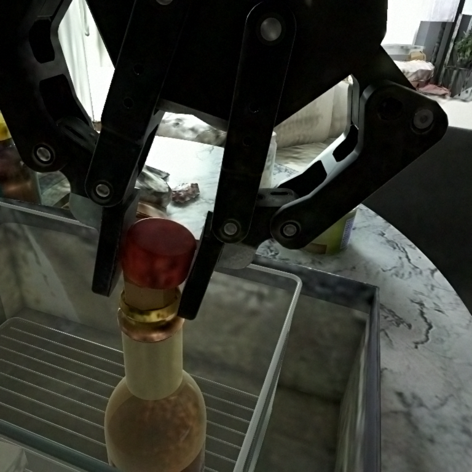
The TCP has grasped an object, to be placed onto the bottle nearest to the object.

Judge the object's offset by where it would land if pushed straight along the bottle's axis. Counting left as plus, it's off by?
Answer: -2 mm

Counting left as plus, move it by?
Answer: 2 mm

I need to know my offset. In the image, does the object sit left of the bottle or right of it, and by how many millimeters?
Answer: Right of it, 2 mm

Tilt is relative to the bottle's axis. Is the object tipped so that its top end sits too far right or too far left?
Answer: right

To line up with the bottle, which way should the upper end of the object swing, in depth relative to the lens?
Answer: Away from the lens

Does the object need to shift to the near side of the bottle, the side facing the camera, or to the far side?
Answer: far

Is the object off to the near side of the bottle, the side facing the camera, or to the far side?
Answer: near
